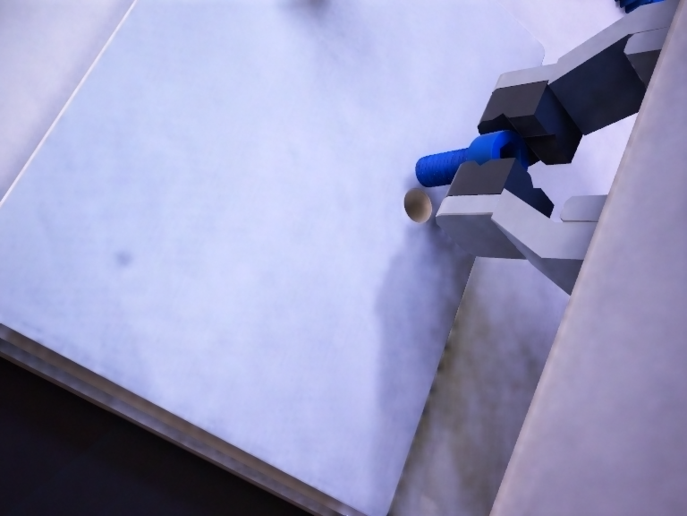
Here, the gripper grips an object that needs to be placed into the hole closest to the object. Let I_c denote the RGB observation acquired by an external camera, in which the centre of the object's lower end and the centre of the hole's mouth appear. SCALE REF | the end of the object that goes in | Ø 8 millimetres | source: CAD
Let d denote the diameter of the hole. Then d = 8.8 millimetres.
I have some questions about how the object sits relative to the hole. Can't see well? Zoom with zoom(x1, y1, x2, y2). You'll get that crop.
zoom(380, 100, 510, 230)
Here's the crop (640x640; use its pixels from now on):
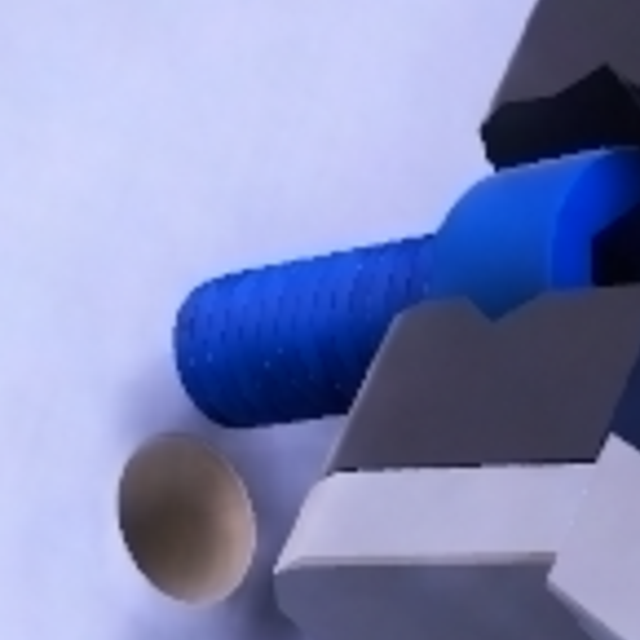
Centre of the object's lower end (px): (231, 352)
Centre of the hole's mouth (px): (188, 518)
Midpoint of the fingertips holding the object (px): (476, 320)
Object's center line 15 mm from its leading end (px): (441, 316)
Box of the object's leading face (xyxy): [173, 274, 288, 430]
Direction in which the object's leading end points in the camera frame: [-0.59, 0.03, 0.81]
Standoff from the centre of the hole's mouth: 4.9 mm
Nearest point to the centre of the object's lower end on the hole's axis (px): (247, 496)
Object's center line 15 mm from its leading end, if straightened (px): (428, 270)
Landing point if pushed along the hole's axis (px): (172, 377)
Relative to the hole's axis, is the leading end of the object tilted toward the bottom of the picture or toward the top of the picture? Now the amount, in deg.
Up, 9°
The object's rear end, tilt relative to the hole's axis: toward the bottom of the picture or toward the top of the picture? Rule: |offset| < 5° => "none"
Down
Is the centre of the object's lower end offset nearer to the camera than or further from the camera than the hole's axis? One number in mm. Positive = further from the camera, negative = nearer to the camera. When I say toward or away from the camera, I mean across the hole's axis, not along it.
+2.5
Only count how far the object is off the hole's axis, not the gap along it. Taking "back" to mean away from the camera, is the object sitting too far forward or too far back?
too far back
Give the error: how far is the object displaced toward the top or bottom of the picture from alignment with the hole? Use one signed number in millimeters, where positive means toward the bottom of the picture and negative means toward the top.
-7.2 mm
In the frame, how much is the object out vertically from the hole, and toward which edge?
7.2 mm, toward the top edge
